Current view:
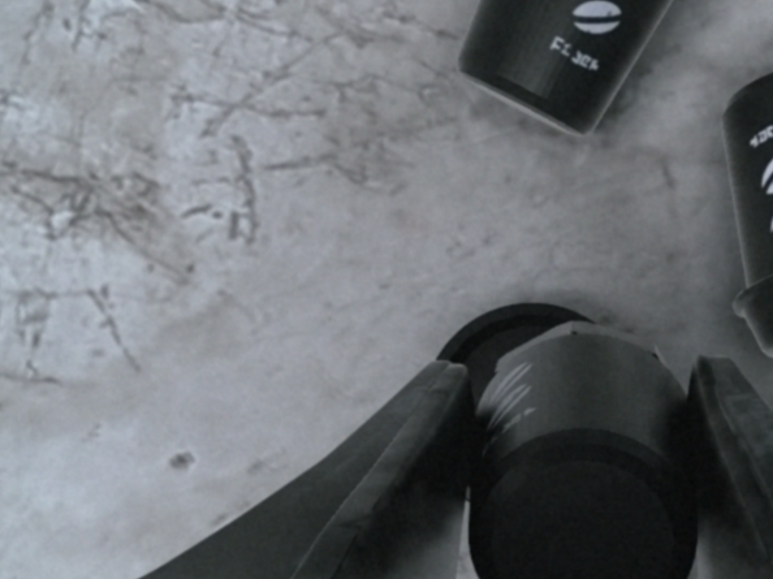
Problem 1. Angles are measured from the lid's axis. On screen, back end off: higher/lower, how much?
Lower, 18°

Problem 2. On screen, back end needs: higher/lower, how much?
Higher, 18°

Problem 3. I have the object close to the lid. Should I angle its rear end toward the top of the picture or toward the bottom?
Top

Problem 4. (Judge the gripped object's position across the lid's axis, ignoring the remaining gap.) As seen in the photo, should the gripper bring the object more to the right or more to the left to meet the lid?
It should bring it more to the left.

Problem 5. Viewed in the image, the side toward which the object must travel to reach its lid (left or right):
Left

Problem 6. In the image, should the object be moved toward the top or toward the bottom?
Top

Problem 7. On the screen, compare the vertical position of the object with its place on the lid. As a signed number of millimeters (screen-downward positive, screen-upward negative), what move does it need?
-1.1 mm

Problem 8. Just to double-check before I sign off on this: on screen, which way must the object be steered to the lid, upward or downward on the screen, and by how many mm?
Upward, 1.1 mm
